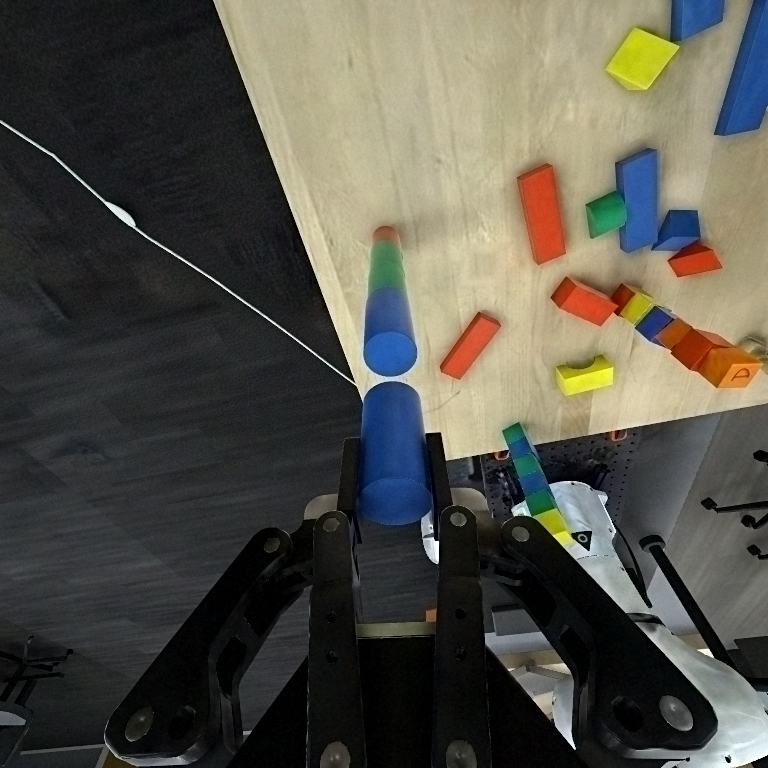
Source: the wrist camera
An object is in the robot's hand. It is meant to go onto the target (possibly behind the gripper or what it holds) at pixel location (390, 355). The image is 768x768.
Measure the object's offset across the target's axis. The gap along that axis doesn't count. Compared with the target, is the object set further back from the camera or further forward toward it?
Further back
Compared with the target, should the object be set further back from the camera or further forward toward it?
Further forward
